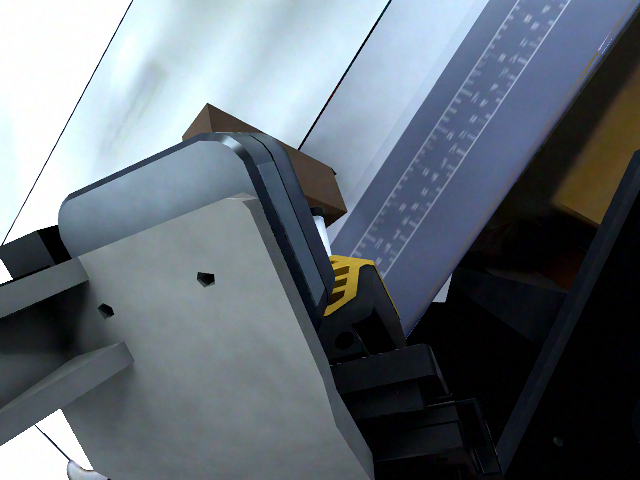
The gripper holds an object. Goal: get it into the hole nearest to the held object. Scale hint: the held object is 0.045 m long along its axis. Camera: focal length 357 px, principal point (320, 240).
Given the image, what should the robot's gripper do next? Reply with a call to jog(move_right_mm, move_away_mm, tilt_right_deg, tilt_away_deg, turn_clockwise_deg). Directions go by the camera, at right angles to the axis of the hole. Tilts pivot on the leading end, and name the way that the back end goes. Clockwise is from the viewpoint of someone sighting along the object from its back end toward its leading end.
jog(-0.1, -4.5, 6, 1, 0)
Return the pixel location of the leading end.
(315, 220)
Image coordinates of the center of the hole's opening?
(313, 213)
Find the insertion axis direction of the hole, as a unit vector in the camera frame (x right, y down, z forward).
[-0.26, -0.84, 0.48]
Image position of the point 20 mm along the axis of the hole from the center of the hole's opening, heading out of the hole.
(323, 245)
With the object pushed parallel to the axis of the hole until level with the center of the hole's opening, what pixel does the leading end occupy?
(314, 217)
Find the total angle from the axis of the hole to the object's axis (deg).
6°
